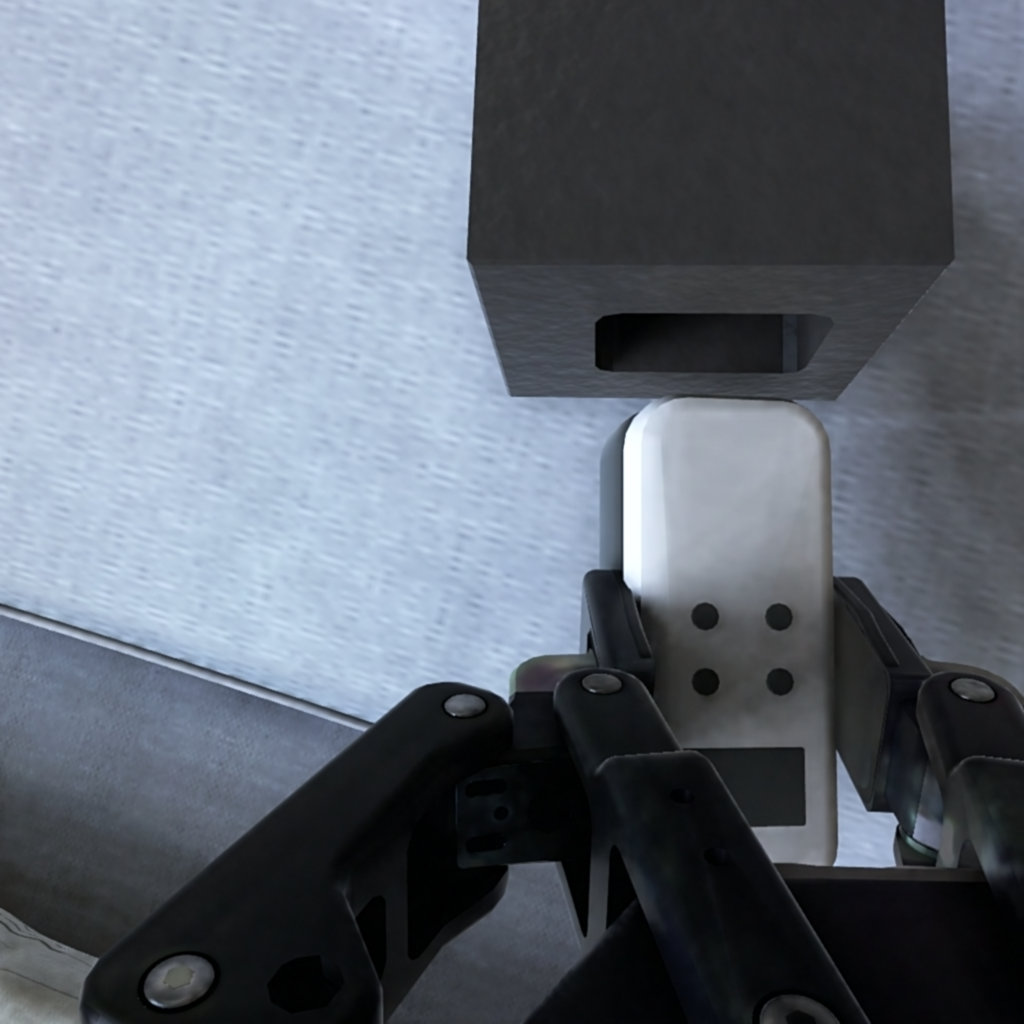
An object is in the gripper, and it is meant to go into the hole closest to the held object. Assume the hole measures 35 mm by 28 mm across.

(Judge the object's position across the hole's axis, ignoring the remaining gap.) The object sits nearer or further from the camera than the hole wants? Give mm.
Further, 16.3 mm.

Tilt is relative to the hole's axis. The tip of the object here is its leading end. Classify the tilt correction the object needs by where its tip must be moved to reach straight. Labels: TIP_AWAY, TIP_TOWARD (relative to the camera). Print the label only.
TIP_AWAY

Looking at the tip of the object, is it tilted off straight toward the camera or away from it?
Toward

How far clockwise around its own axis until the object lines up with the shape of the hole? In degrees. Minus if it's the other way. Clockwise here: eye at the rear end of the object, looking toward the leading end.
-13

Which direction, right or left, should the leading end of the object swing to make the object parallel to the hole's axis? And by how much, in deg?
Right, 1 deg

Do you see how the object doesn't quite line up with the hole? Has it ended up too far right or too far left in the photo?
It's ended up too far right.

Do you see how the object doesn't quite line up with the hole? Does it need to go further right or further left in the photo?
It needs to go further left.

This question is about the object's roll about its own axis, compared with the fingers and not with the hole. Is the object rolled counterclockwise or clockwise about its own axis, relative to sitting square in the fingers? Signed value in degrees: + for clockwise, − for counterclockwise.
9

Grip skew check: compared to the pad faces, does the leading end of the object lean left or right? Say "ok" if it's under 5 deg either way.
ok
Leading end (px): (709, 407)
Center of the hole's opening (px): (706, 345)
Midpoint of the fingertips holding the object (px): (716, 623)
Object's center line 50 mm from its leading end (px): (712, 700)
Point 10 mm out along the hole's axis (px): (705, 406)
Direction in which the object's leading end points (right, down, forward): [0.01, -1.00, 0.09]
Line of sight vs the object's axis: 79 deg

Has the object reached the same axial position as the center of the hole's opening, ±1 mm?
No
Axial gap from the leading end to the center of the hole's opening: 5.4 mm
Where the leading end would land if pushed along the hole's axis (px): (709, 376)
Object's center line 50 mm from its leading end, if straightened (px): (708, 701)
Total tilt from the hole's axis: 5 deg
